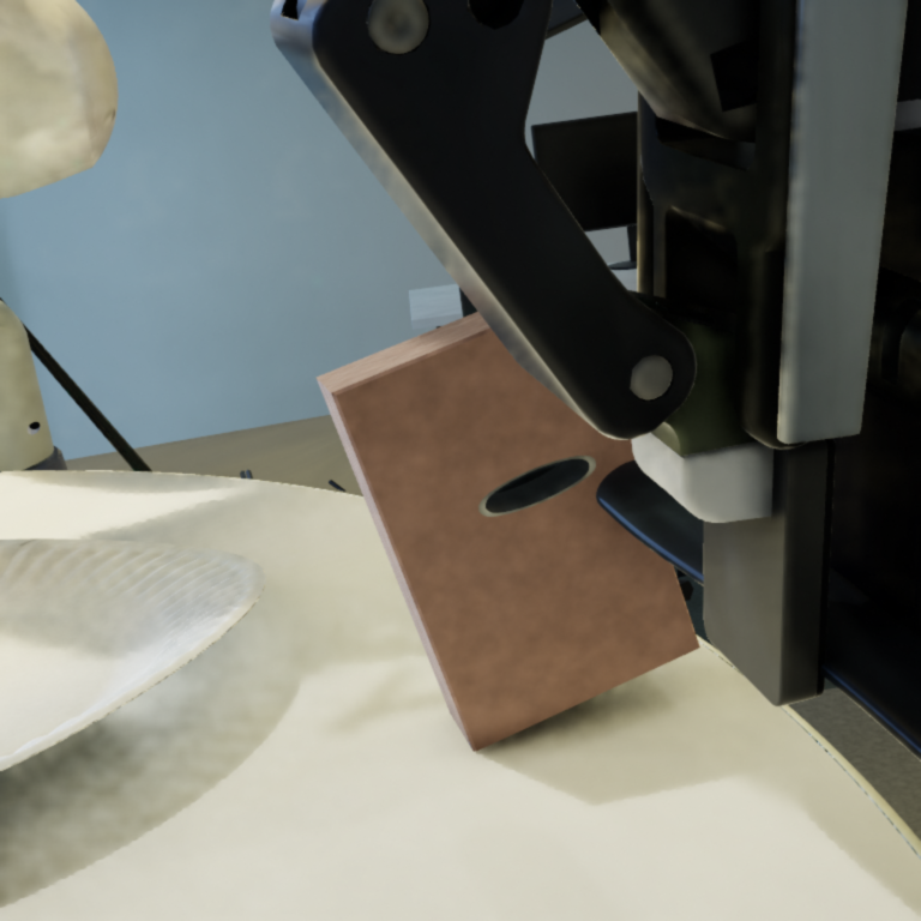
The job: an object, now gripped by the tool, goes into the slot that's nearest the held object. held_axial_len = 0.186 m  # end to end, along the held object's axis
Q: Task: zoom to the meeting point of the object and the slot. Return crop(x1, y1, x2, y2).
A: crop(470, 280, 810, 620)
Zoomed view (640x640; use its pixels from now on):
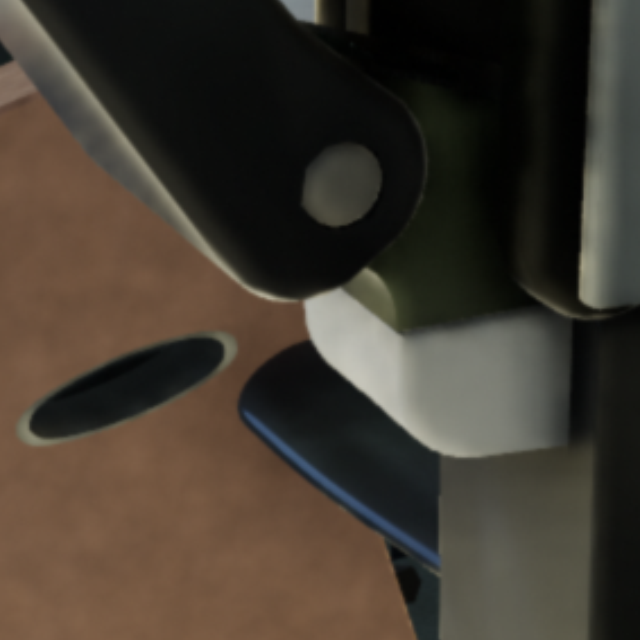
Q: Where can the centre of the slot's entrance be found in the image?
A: (127, 387)
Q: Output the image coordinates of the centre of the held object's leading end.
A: (295, 353)
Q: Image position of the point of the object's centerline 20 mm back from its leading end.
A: (382, 418)
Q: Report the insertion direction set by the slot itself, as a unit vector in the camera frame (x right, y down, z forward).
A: [-0.25, -0.21, 0.95]
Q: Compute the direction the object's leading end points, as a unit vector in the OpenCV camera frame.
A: [-0.28, -0.29, 0.91]
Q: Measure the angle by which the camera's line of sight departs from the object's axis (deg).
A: 30
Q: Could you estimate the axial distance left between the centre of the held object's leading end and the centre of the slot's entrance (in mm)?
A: 17.4
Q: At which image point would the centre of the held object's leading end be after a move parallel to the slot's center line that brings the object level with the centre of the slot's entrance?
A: (235, 319)
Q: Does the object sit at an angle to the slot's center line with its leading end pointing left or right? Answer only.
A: left
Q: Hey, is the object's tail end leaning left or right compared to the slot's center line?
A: right
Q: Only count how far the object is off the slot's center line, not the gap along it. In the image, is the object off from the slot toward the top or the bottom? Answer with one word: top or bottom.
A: top
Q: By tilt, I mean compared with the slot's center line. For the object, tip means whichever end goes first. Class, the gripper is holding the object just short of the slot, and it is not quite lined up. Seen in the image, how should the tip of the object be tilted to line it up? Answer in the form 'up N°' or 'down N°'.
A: down 5°
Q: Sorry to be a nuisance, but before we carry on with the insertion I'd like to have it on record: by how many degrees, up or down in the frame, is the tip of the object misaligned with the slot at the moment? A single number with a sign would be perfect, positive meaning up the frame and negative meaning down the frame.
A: +5°
